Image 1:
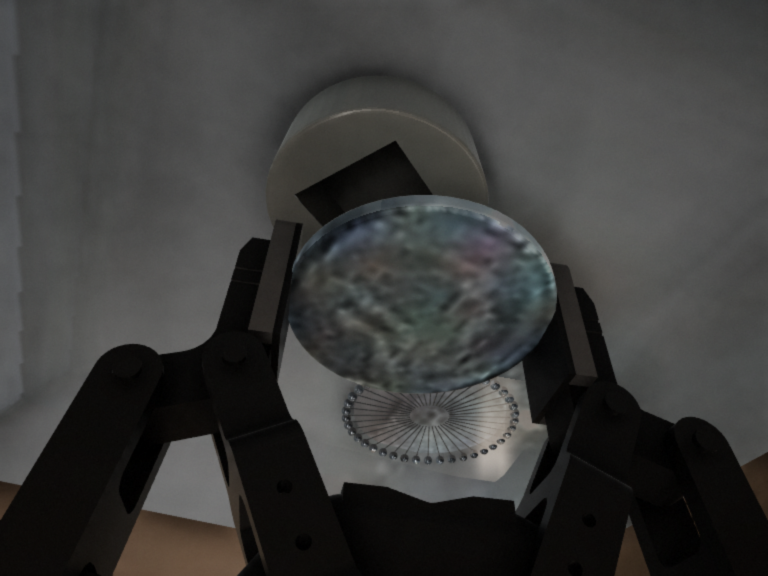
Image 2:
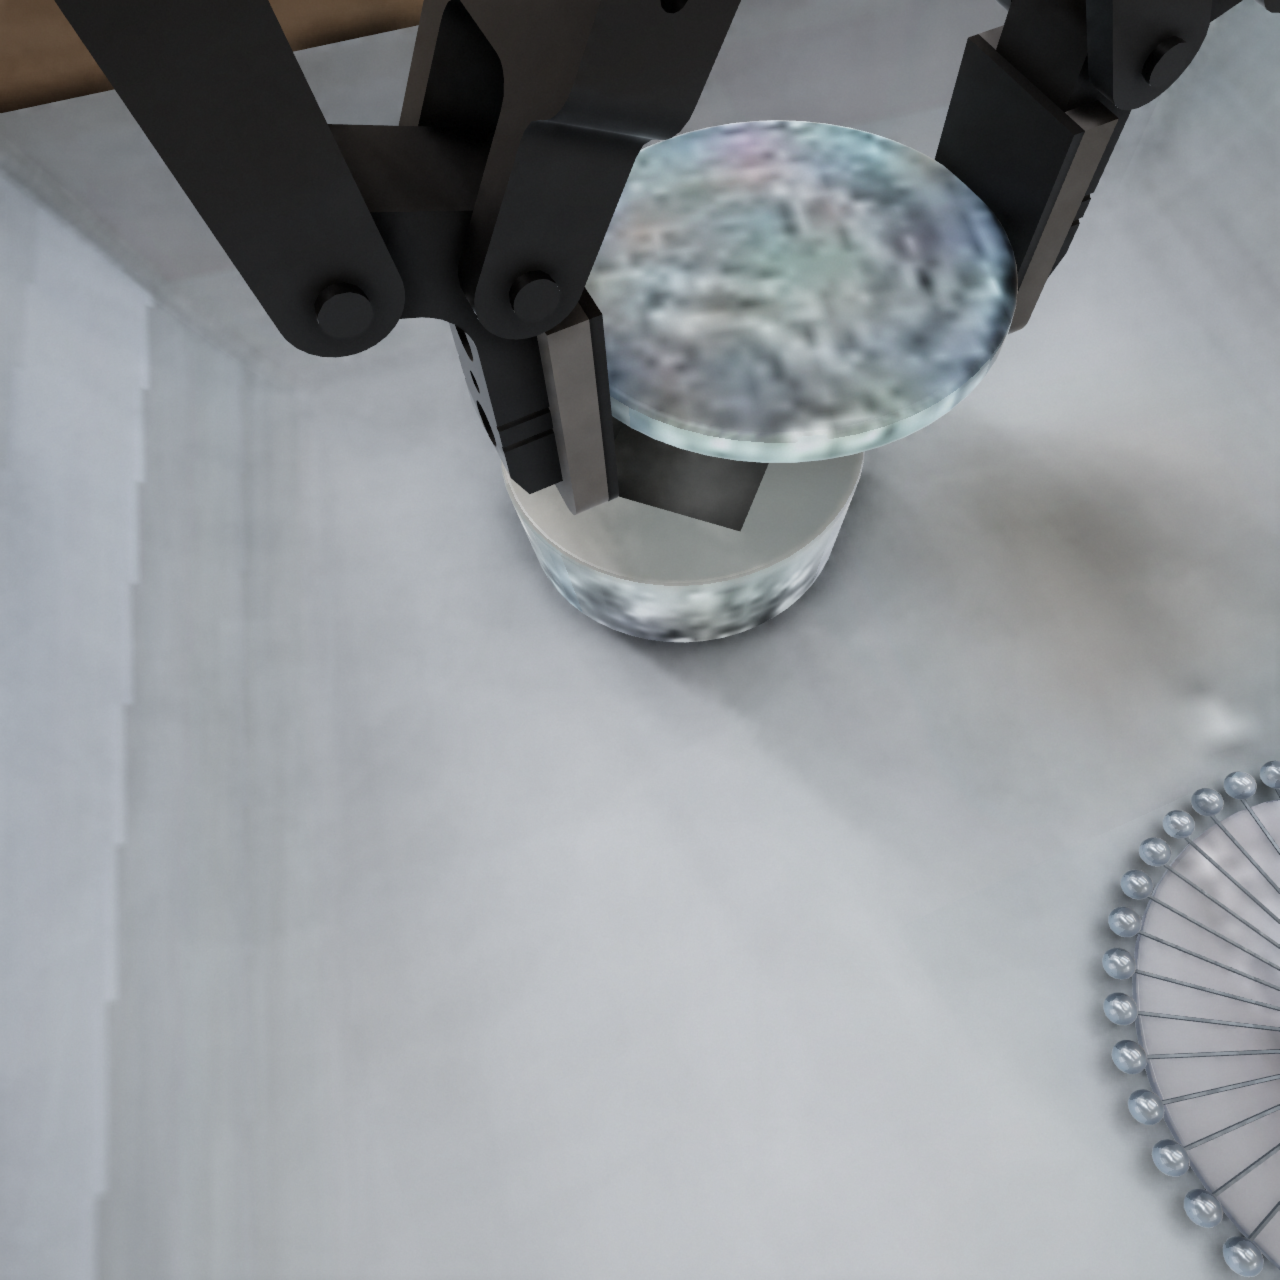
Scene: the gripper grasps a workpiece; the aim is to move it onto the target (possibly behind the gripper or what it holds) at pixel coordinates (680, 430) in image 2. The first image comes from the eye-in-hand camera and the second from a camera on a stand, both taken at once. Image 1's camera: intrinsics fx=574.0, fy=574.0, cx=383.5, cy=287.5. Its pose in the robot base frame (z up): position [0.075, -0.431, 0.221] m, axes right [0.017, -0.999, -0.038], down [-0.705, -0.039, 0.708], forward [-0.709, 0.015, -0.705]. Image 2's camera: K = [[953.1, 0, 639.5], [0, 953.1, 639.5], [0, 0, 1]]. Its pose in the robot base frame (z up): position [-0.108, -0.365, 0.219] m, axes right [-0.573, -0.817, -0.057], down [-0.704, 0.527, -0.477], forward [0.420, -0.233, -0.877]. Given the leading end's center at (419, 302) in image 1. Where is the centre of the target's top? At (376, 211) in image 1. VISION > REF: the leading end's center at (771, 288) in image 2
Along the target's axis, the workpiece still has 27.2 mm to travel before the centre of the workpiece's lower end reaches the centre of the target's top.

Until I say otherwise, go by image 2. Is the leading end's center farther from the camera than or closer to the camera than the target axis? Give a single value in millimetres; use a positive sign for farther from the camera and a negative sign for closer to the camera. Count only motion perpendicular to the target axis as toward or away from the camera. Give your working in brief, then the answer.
Image 2: leading end at (771, 288), target at (680, 430)
Image 1: leading end at (419, 302), target at (376, 211)
Let g be the gap along the axis, d the offset away from image 2's camera, and s the offset to the right in image 2
s ≈ 13.3 mm
In image 2 it looks 19.0 mm out along the axis: 0.65 g + 0.75 d - 0.05 s = 19.0
In image 1 it looks 21.2 mm out along the axis: 0.61 g - 0.64 d + 0.46 s = 21.2
Solving: g = 27.4 mm, d = 2.5 mm
Answer: 2.5
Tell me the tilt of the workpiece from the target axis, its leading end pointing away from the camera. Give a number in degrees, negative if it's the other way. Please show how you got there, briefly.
If it were straight, the workpiece would be seen about 49° from end-on
It's seen about 50° from end-on
Its rear end leans 50 - 49 = 1° farther from the camera, so its leading end points closer to the camera
Answer: -1
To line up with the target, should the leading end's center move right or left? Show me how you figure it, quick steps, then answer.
Leading end at (771, 288), target at (680, 430)
Gap along the axis ≈ 27.2 mm
Pushed straight on, it lands at (761, 419)
Its miss has a component of 80.5 px right
Scale that way ≈ 6.06 px/mm
Offset = 80.5 / 6.06 = 13.3 mm
Answer: left
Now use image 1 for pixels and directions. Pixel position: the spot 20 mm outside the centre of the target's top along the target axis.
(372, 261)
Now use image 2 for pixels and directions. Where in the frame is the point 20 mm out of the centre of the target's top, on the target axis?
(677, 339)
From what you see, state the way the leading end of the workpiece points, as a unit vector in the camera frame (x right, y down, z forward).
[0.06, 0.50, 0.87]
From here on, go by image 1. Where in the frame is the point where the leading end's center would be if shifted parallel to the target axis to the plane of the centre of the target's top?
(418, 231)
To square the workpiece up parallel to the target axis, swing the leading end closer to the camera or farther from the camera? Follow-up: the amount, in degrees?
1° closer
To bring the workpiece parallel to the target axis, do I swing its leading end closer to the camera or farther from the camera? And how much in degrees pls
1° closer
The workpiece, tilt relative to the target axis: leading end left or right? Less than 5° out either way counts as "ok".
ok
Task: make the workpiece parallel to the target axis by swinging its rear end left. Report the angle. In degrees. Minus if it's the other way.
1
